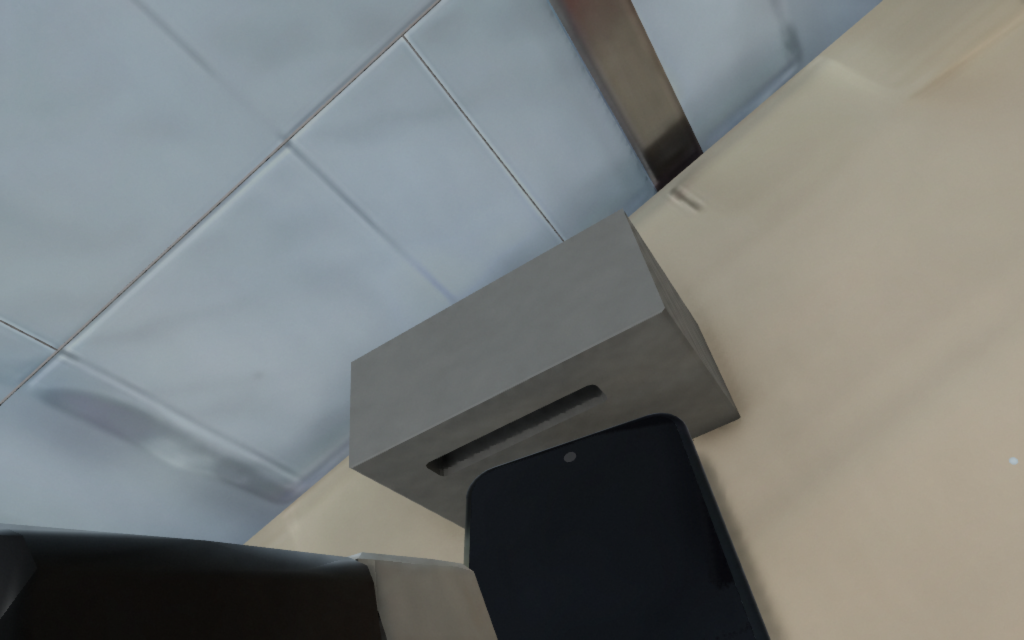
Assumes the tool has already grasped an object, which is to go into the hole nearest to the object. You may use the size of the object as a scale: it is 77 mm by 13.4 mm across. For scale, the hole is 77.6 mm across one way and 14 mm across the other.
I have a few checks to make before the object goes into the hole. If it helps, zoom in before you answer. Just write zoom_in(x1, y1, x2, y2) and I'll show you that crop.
zoom_in(330, 110, 860, 640)
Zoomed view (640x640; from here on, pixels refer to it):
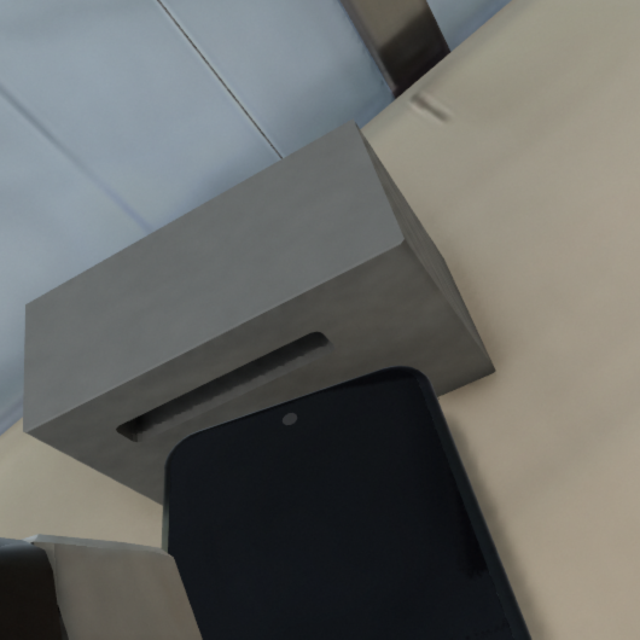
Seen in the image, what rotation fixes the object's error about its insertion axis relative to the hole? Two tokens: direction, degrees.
anticlockwise 10
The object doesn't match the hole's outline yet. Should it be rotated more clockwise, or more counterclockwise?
It should be rotated more counterclockwise.
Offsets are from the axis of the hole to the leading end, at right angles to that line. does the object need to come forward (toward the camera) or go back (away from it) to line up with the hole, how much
back, 18 mm
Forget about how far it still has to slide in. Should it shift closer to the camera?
No
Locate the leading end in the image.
(294, 412)
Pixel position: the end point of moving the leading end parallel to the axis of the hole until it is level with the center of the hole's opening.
(278, 345)
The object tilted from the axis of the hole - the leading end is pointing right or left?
right
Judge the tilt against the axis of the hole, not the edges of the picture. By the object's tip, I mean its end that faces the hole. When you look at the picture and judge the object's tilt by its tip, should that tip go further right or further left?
The tip should go further left.
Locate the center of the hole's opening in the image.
(221, 390)
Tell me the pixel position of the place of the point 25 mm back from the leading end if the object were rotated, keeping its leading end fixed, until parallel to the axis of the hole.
(314, 494)
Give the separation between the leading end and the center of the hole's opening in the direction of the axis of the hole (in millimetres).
24
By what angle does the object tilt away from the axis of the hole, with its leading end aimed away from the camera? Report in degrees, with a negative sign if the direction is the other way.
17
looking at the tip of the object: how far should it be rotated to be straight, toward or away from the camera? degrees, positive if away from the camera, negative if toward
-17°
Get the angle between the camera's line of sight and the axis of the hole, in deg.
57
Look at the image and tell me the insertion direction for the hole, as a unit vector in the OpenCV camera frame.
[-0.15, -0.73, 0.67]
